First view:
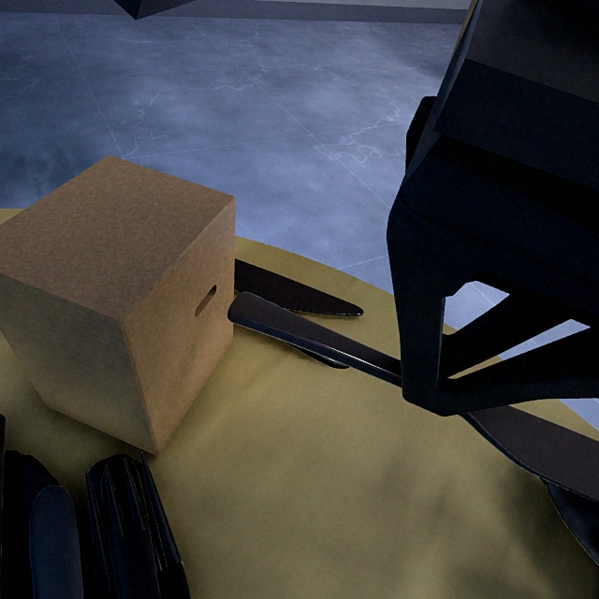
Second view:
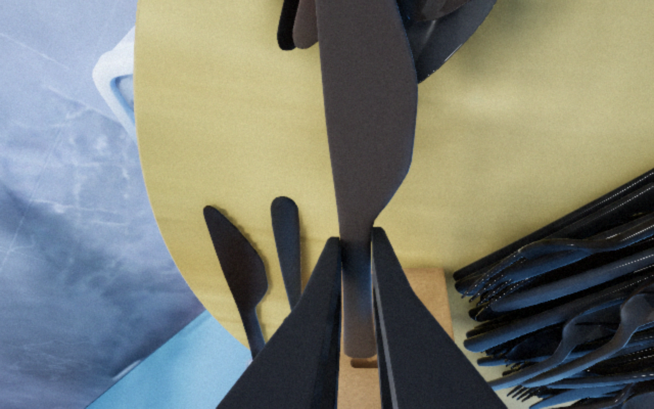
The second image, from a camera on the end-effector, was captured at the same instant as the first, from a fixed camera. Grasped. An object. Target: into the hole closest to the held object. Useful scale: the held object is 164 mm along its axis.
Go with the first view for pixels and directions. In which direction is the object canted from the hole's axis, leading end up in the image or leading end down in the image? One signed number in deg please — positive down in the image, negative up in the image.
-2
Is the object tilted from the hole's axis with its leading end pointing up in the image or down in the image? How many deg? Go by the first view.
2° up
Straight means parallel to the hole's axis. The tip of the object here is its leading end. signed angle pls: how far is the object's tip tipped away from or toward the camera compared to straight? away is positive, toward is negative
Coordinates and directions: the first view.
-3°
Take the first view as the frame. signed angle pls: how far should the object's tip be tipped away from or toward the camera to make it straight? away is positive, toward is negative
+3°
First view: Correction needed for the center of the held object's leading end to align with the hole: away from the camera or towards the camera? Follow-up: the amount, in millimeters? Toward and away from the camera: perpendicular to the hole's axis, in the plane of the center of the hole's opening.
2.0 mm towards
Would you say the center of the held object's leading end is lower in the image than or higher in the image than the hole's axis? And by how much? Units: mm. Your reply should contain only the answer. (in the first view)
2.1 mm higher
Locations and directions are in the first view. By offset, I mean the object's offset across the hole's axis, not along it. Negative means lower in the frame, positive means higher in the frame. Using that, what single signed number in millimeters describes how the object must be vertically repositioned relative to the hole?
-2.1 mm
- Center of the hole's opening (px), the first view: (206, 300)
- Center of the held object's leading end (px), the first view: (233, 303)
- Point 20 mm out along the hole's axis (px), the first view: (260, 321)
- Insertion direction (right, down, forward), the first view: [-0.93, -0.34, 0.16]
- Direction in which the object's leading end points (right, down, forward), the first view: [-0.92, -0.38, 0.11]
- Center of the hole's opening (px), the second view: (367, 362)
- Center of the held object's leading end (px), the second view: (360, 353)
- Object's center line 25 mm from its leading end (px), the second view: (359, 321)
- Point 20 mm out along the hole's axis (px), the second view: (367, 342)
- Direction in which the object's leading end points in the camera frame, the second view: [0.07, 0.69, 0.72]
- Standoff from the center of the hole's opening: 8.6 mm
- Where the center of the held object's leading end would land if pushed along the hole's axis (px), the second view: (360, 362)
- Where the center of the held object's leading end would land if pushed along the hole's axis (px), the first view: (210, 295)
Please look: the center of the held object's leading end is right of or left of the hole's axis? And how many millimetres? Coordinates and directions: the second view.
2.9 mm left
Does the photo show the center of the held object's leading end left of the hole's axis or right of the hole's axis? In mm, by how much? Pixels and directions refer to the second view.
2.9 mm left
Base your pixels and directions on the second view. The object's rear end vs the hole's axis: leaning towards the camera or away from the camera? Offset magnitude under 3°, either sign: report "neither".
Away
